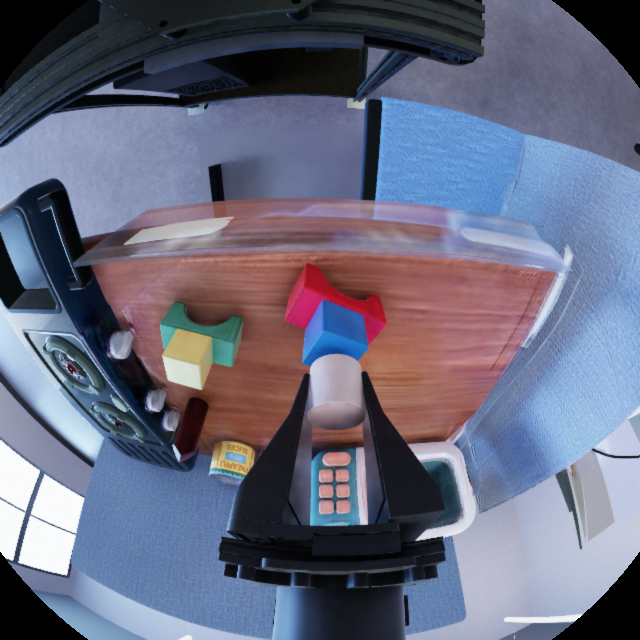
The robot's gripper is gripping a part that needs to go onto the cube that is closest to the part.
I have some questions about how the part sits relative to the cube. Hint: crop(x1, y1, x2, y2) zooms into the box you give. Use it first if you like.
crop(260, 300, 420, 460)
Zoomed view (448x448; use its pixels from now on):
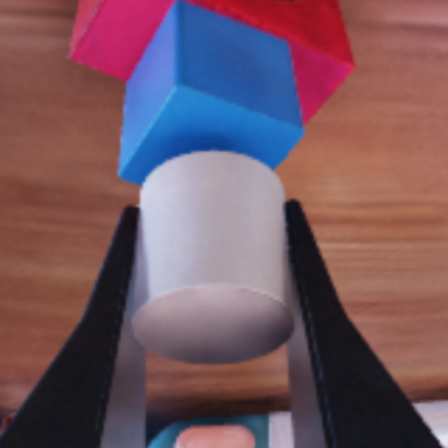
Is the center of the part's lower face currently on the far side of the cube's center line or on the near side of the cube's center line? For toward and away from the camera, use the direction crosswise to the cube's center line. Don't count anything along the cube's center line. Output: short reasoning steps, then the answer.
Leading end at (212, 198), cube at (209, 156)
Gap along the axis ≈ 8.5 mm
Pushed straight on, it lands at (211, 166)
Its miss has a component of 10.6 px to the far side
Scale that way ≈ 3.32 px/mm
Offset = 10.6 / 3.32 = 3.2 mm
=> far side
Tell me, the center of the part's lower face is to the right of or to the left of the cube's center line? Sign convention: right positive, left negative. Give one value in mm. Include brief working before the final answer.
Leading end at (212, 198), cube at (209, 156)
Gap along the axis ≈ 8.5 mm
Pushed straight on, it lands at (211, 166)
Its miss has a component of 1.5 px right
Scale that way ≈ 4.9 px/mm
Offset = 1.5 / 4.9 = 0.3 mm
=> 0.3
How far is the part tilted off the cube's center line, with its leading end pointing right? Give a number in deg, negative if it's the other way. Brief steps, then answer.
Leading end at (212, 198)
20 mm back along its center line: (213, 283)
If it were straight, that would be at (214, 282)
The difference has a component of 1.3 px left
At about 5.54 px/mm, that's 1.3 / 5.54 = 0.2 mm
Its tail end leans asin(0.2 / 20) = 1° that way, so its leading end points right
=> 1
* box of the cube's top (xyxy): [115, 83, 309, 216]
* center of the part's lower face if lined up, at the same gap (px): (210, 188)
